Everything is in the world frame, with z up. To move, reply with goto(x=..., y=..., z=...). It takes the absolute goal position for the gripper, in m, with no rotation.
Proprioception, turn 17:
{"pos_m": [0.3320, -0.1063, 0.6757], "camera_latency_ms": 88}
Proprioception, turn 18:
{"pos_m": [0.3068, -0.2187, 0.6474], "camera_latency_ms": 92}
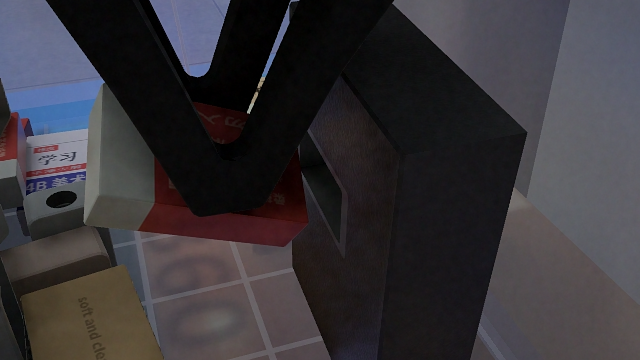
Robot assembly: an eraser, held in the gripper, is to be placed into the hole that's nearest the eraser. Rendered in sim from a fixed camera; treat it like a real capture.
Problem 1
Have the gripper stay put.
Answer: goto(x=0.3068, y=-0.2187, z=0.6474)
